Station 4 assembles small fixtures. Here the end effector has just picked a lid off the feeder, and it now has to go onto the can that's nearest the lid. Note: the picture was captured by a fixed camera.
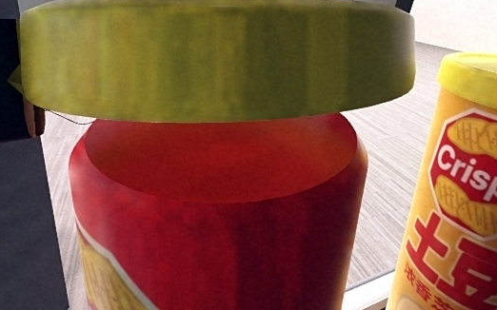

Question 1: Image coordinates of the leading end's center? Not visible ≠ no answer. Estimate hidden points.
(236, 75)
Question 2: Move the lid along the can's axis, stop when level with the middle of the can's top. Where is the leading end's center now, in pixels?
(234, 127)
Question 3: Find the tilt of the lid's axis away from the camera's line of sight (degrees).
82
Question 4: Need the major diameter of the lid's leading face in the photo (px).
388
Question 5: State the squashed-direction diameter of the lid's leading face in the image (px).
63
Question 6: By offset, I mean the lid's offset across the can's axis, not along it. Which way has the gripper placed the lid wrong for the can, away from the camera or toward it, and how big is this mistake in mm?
Toward the camera, 4 mm.
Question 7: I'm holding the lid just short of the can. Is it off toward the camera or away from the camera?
It's off toward the camera.
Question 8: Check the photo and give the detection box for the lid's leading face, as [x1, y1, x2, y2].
[25, 60, 414, 123]
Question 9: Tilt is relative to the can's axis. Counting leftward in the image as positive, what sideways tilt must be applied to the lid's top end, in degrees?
-3°
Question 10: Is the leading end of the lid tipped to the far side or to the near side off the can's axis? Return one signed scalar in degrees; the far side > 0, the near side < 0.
-8
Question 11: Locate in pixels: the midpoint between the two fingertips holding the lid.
(237, 113)
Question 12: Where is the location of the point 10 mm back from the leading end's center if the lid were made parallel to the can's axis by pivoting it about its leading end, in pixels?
(238, 29)
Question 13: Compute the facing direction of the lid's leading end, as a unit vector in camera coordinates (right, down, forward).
[0.00, 0.99, 0.16]
